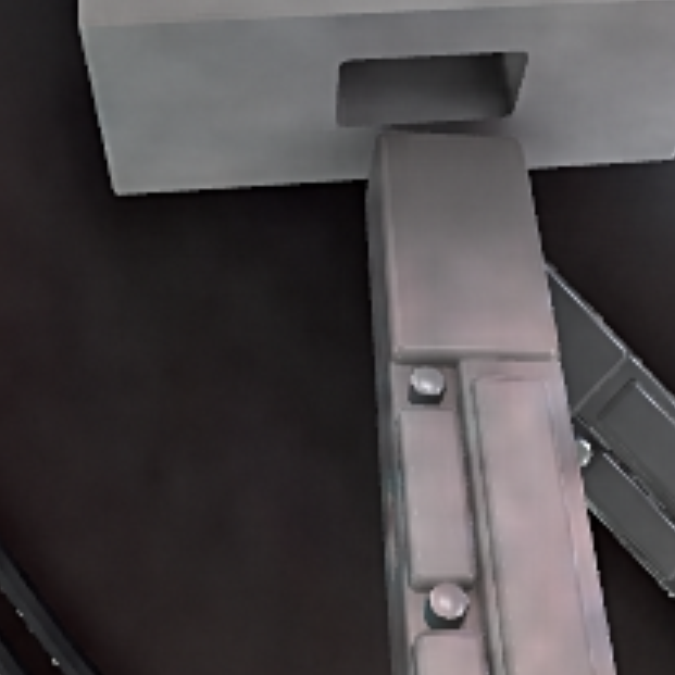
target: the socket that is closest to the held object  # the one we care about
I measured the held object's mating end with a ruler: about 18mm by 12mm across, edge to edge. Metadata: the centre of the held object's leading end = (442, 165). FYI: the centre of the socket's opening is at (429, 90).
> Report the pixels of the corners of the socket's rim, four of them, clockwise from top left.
(339, 60), (530, 50), (512, 117), (334, 127)

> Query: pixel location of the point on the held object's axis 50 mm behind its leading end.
(486, 540)

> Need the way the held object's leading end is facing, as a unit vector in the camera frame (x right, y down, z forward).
[-0.08, -0.62, 0.78]

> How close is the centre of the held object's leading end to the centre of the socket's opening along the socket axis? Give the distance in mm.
3.3 mm

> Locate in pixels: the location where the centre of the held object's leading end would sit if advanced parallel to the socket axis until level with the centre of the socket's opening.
(439, 141)

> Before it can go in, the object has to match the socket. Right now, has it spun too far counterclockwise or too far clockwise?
clockwise

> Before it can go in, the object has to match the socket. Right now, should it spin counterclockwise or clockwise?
counterclockwise

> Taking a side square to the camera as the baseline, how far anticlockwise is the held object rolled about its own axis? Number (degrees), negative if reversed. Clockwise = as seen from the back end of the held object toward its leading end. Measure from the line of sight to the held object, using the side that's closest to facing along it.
-13

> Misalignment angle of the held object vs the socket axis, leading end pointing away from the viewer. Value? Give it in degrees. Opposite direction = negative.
+18

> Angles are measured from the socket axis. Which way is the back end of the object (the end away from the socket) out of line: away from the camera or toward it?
Toward it

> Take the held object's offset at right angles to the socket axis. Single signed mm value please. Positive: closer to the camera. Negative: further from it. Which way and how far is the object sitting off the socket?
-13.1

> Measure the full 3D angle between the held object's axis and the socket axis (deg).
18°
